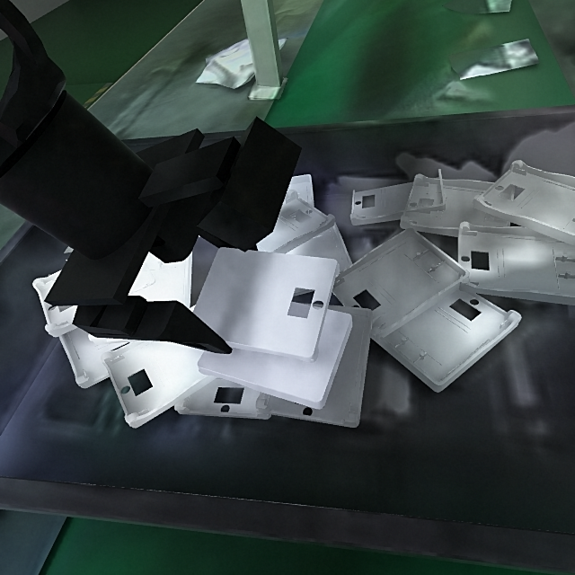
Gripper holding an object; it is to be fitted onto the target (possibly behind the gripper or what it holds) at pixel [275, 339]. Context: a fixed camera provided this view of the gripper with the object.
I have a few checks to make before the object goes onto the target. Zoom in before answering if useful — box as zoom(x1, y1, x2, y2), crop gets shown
zoom(160, 210, 440, 490)
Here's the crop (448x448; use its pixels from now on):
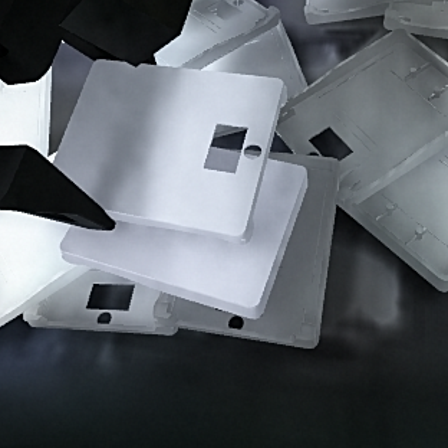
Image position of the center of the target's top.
x=184, y=207
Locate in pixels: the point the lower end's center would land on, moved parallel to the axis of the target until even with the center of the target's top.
x=176, y=174
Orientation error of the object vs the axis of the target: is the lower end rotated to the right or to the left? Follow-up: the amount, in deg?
8° right
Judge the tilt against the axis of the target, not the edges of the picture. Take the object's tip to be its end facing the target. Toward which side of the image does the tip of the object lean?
Right
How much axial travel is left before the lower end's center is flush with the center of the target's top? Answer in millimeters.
17 mm
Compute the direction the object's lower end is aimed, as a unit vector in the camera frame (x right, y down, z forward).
[0.24, 0.48, 0.84]
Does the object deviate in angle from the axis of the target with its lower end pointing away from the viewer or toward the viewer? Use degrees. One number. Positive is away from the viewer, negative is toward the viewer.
10
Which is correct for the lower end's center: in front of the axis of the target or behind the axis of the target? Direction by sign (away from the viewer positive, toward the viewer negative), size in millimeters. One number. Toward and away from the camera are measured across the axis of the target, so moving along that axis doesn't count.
18
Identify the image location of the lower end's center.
x=168, y=149
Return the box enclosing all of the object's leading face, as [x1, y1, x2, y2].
[48, 69, 289, 247]
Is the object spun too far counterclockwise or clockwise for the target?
Counterclockwise
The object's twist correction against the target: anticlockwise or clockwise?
The twist correction is clockwise.
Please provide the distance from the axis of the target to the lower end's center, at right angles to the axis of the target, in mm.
18
